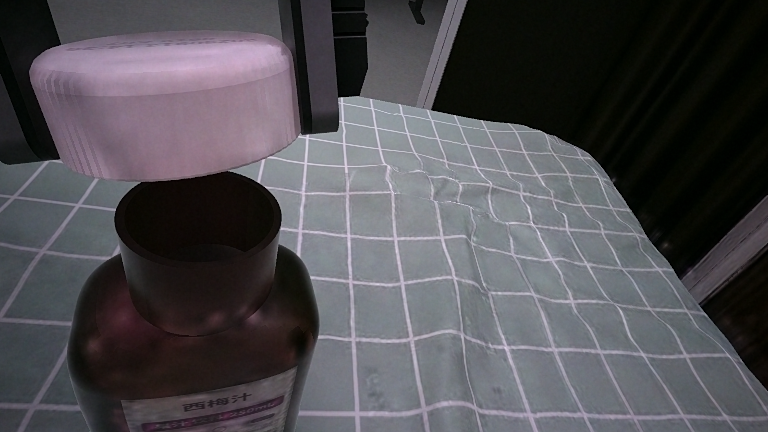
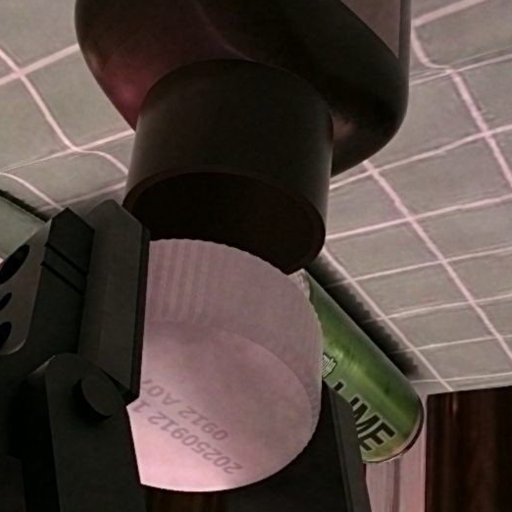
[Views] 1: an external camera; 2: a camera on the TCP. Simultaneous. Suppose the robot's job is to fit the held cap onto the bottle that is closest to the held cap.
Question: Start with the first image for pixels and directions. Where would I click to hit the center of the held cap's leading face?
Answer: (191, 135)
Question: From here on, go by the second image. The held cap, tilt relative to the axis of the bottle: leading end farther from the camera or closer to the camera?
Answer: farther
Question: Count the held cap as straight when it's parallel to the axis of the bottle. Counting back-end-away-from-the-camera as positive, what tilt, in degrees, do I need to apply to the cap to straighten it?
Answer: 16.8 degrees
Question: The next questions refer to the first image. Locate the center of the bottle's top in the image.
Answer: (203, 212)
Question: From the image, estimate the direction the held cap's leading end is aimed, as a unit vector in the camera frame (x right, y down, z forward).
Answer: [0.00, 0.86, 0.50]
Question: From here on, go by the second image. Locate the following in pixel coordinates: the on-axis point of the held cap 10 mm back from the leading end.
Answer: (183, 386)
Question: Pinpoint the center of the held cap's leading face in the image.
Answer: (190, 338)
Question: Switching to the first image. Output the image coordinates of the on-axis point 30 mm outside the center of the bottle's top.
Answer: (201, 88)
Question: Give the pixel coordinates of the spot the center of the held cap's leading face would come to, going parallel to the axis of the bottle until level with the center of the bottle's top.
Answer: (195, 217)
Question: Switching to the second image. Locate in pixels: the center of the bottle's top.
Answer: (222, 229)
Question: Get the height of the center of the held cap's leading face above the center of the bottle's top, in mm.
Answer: 21
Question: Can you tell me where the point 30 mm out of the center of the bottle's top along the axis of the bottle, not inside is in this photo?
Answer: (200, 392)
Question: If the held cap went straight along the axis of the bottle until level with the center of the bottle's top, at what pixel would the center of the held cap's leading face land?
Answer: (207, 228)
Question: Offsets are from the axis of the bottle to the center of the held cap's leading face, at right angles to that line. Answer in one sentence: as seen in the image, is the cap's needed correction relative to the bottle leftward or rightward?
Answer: Its needed correction is rightward.
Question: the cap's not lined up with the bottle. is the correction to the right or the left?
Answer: to the right
